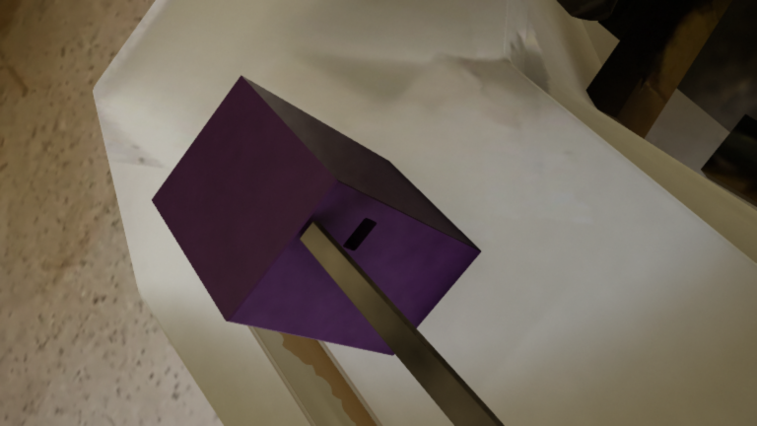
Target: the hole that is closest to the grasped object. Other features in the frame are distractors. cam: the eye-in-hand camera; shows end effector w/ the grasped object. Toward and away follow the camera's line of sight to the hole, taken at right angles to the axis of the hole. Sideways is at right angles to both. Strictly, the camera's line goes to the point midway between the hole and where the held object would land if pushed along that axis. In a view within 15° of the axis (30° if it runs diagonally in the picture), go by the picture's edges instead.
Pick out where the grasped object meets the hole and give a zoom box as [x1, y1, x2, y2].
[210, 110, 480, 380]
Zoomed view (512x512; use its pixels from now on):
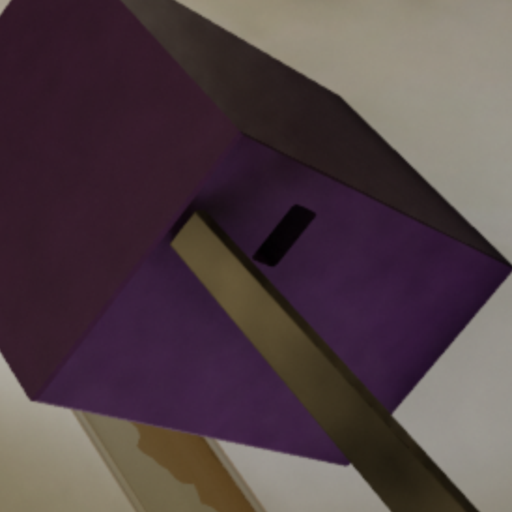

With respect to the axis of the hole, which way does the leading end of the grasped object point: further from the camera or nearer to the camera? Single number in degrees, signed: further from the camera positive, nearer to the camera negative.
-16
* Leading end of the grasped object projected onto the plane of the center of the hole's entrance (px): [184, 223]
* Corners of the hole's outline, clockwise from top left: [294, 203], [317, 213], [274, 268], [250, 258]

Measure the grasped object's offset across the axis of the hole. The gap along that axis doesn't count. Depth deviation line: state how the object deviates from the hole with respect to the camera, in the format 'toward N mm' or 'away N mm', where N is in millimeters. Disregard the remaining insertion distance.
toward 15.9 mm

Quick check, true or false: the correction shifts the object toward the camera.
False

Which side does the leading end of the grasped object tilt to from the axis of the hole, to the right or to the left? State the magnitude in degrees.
Left, 1°

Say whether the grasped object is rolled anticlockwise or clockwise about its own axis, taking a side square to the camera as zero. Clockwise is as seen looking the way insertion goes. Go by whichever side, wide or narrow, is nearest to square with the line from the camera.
Anticlockwise
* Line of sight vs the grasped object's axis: 67°
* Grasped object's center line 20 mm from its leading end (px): [285, 340]
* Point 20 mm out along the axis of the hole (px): [365, 329]
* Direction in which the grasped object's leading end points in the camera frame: [-0.64, -0.69, 0.35]

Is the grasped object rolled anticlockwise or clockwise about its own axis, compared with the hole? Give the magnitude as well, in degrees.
Anticlockwise, 7°

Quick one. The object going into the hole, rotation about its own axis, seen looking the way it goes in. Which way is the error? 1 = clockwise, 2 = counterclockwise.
2
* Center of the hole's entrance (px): [284, 236]
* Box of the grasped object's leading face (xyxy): [167, 209, 207, 244]
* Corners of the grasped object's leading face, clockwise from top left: [194, 210], [207, 209], [180, 243], [167, 244]
